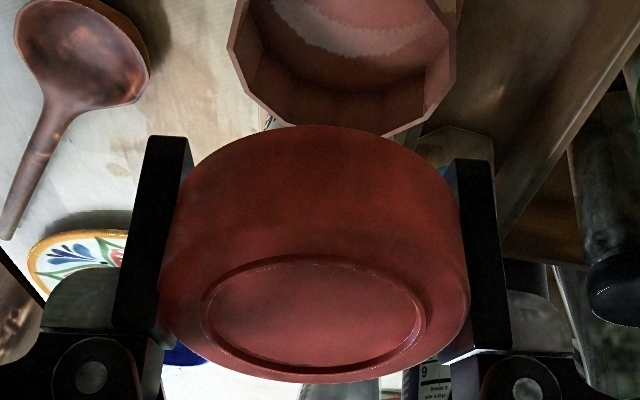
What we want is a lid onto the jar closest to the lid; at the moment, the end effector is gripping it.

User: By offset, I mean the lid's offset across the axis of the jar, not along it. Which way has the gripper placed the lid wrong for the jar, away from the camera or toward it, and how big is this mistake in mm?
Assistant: Away from the camera, 14.3 mm.
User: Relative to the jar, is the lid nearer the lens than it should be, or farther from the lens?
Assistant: Farther
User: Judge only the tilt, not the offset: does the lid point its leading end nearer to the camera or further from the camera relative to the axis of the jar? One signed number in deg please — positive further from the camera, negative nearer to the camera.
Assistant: 8
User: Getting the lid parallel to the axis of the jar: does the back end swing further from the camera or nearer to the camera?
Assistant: further
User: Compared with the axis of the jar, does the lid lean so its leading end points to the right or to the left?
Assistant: left
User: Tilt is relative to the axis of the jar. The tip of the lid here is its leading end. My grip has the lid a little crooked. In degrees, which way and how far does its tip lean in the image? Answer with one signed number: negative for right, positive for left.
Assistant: 7°
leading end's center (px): (315,233)
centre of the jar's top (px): (340,64)
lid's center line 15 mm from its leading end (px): (314,298)
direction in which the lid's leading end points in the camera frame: [0.01, -0.74, 0.68]
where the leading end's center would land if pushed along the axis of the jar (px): (337,111)
